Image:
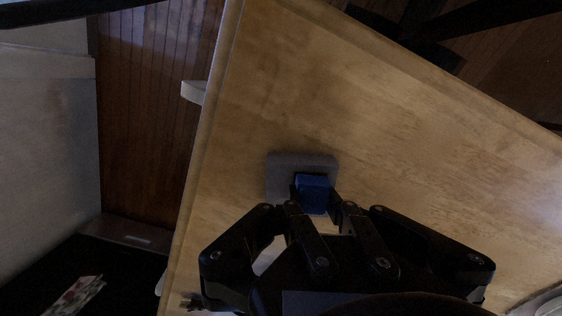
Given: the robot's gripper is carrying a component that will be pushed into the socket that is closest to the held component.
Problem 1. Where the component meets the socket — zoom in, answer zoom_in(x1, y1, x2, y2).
zoom_in(260, 130, 360, 230)
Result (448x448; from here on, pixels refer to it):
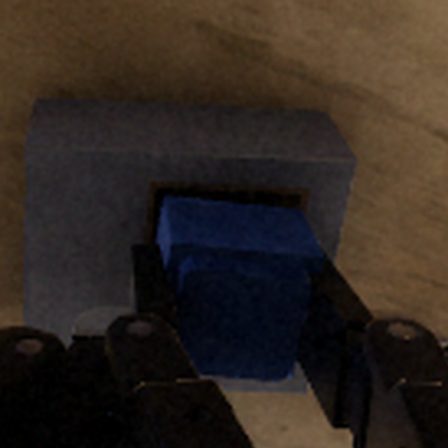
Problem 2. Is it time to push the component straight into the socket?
No. Twist the component 4° counterclockwise, as seen from its back end. Then guide it straight in.
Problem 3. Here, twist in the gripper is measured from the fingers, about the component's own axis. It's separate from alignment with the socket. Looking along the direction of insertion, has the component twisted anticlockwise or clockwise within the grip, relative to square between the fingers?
clockwise
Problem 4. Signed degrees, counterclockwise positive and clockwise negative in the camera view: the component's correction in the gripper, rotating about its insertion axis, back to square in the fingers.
6°
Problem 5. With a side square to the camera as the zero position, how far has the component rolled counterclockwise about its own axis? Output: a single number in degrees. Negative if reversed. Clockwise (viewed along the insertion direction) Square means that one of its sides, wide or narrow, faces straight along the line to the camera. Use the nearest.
-22
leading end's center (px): (220, 261)
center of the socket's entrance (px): (220, 252)
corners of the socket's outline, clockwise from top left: (156, 187), (302, 194), (280, 311), (145, 305)
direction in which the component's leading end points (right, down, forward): [0.01, -0.41, 0.91]
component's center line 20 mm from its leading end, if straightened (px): (233, 318)
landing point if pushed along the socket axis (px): (218, 252)
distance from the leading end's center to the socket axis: 0.5 mm
